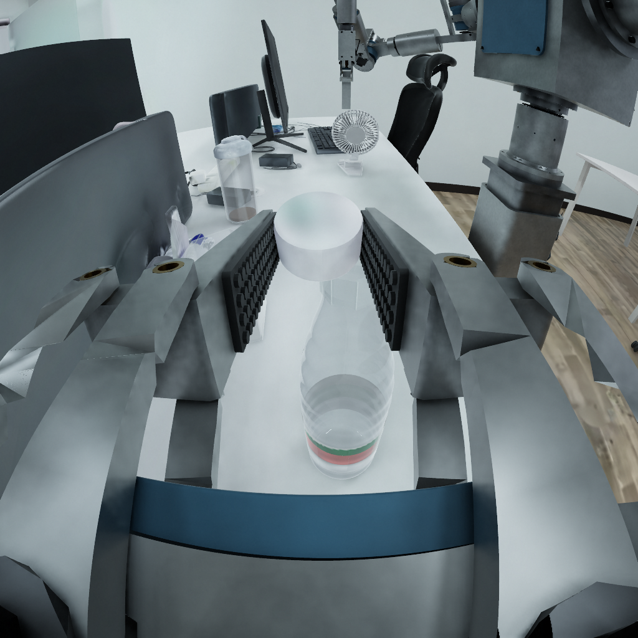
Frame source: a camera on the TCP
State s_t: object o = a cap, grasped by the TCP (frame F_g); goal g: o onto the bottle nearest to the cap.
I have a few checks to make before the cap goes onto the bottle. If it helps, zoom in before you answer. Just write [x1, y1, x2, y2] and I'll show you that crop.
[200, 120, 420, 340]
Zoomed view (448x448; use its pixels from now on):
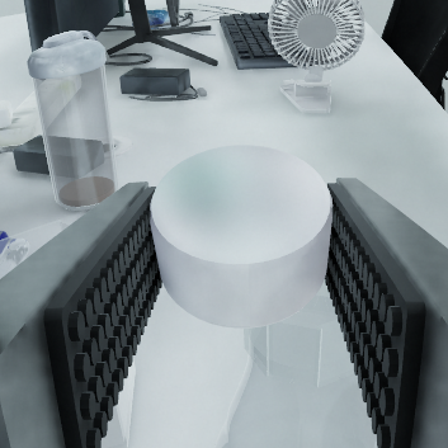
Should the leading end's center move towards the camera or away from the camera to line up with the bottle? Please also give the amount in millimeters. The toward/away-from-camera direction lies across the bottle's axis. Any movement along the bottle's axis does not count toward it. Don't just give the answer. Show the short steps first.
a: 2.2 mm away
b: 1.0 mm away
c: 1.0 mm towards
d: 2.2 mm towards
Leading end at [243, 266], bottle at [309, 288]
Gap along the axis ≈ 5.8 mm
Pushed straight on, it lands at [244, 290]
Its miss has a component of 2.7 px towards the camera
Scale that way ≈ 2.73 px/mm
Offset = 2.7 / 2.73 = 1.0 mm
Answer: b
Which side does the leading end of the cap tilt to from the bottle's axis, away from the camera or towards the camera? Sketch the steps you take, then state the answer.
Leading end at [243, 266]
10 mm back along its center line: [242, 231]
If it were straight, that would be at [242, 223]
The difference has a component of 6.8 px towards the camera
At about 2.53 px/mm, that's 6.8 / 2.53 = 2.7 mm
Its tail end leans asin(2.7 / 10) = 16° that way, so its leading end points away from the camera
Answer: Away
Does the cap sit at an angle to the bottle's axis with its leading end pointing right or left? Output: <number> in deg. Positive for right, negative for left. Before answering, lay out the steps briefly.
Leading end at [243, 266]
10 mm back along its center line: [242, 231]
If it were straight, that would be at [242, 223]
The difference has a component of 0.6 px right
At about 5.25 px/mm, that's 0.6 / 5.25 = 0.1 mm
Its tail end leans asin(0.1 / 10) = 1° that way, so its leading end points left
Answer: -1
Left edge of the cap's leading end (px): [162, 266]
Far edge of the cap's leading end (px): [246, 211]
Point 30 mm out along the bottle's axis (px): [314, 153]
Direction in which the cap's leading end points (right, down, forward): [0.03, 0.50, 0.87]
